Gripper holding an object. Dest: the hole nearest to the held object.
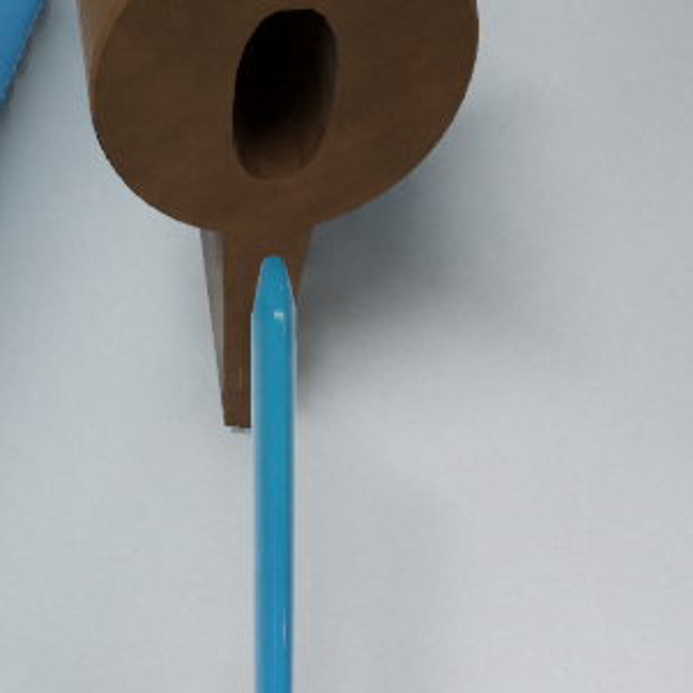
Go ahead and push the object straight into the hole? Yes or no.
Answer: No. Tilt the object's tail end 8° right and 9° toward the camera, pivoting on its leading end. Shift the object 2.6 mm right and 4.1 mm toward the camera. Then push it straight in.

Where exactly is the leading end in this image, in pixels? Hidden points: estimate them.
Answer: (272, 264)

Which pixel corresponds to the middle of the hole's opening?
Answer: (283, 103)

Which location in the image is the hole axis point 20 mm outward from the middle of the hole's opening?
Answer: (312, 342)

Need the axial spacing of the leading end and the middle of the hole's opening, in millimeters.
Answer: 10.3

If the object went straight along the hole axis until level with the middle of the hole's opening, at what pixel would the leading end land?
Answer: (258, 147)
